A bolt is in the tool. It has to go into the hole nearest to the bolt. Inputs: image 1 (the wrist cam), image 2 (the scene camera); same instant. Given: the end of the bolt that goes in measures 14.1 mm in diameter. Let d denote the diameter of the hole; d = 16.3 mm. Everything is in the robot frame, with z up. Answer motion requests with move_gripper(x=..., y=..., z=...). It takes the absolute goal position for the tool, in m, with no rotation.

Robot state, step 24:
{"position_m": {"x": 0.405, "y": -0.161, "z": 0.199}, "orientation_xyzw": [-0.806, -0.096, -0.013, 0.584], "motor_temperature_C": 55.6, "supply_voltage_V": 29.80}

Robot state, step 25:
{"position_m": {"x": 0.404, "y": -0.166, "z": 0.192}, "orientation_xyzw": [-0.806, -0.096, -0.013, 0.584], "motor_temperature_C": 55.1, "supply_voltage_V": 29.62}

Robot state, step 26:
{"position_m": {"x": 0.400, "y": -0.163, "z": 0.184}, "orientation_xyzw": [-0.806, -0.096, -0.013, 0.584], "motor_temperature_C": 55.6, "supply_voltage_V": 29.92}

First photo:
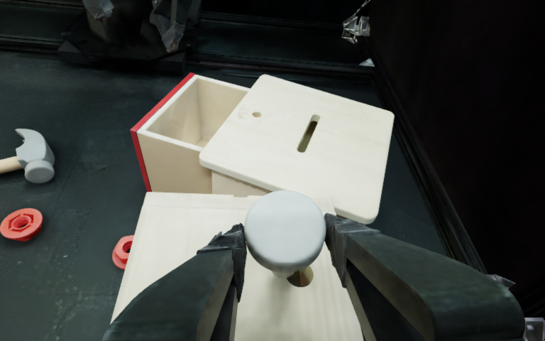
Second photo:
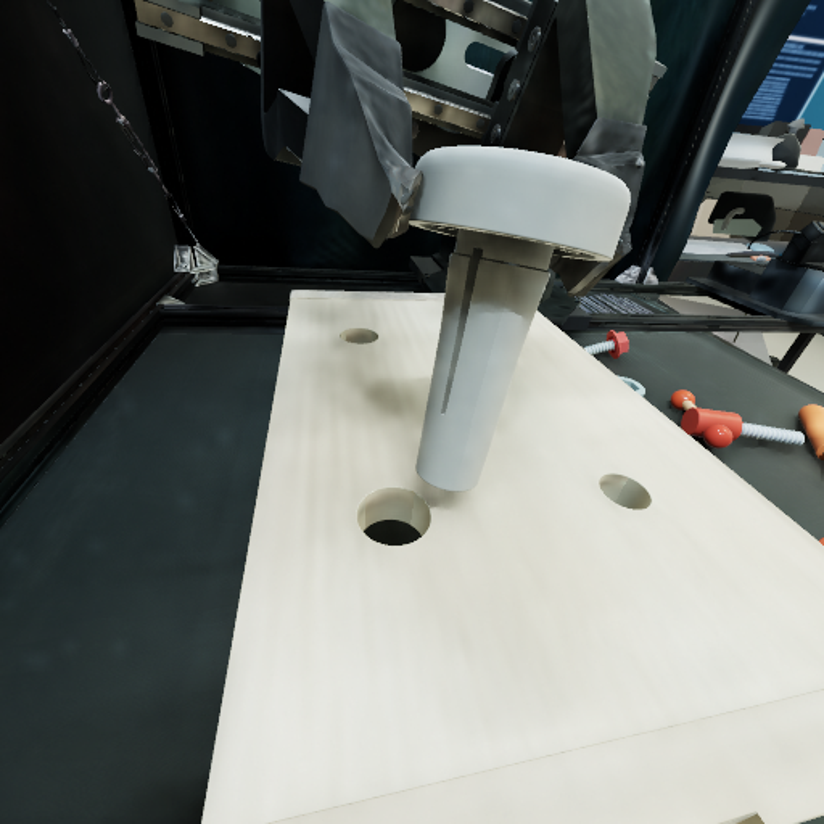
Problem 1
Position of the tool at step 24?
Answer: {"x": 0.405, "y": -0.161, "z": 0.199}
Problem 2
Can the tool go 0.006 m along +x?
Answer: move_gripper(x=0.406, y=-0.163, z=0.184)
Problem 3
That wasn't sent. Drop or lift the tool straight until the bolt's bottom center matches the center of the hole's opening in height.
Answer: move_gripper(x=0.400, y=-0.163, z=0.174)
